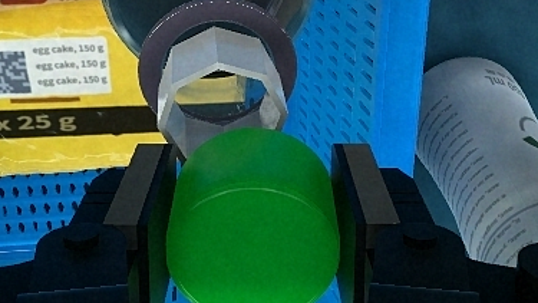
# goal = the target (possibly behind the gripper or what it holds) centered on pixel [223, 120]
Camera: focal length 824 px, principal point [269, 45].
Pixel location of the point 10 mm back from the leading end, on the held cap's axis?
[253, 227]

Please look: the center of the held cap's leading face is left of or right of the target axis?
right

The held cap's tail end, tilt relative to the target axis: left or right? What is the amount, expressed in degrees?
left, 5°

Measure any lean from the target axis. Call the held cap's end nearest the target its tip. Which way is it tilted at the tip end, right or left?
right

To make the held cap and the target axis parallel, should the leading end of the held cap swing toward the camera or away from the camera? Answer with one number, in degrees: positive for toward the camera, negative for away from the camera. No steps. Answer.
+5

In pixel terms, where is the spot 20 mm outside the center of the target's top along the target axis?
[228, 181]

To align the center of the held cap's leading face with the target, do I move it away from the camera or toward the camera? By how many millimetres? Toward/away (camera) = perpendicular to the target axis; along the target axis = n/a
toward, 14.1 mm

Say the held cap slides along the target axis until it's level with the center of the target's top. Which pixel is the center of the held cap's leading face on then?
[251, 177]

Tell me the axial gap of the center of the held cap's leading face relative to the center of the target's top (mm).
6.8 mm

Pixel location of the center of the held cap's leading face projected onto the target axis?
[224, 140]

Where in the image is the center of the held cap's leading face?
[254, 198]
